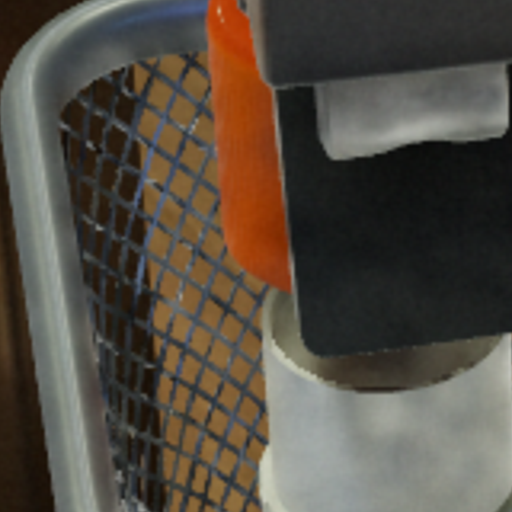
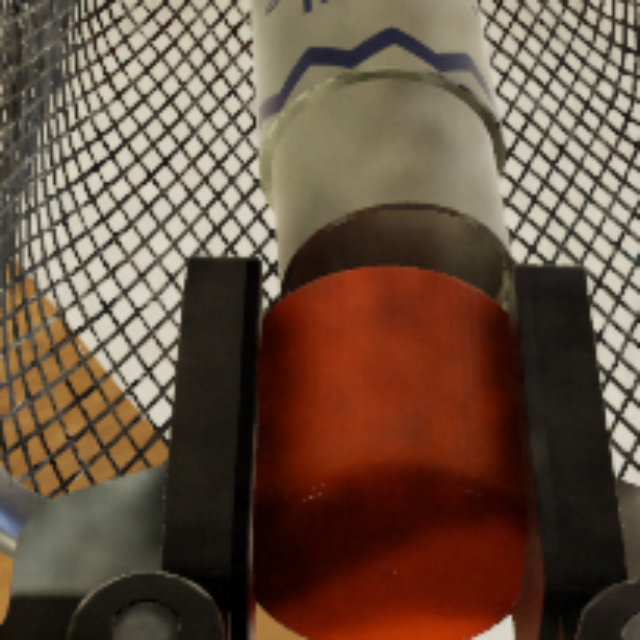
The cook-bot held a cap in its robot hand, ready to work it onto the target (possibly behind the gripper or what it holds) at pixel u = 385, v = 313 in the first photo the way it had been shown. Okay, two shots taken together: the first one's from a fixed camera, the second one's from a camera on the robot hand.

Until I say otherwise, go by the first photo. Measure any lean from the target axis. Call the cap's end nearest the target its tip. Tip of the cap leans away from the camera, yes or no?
No
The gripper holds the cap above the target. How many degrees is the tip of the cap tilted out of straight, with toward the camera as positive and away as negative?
+3°
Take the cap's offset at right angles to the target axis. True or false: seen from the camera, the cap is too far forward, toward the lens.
False
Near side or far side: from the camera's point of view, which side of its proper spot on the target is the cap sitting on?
Far side
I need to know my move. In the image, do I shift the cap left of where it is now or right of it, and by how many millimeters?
Right of it, 1.1 mm
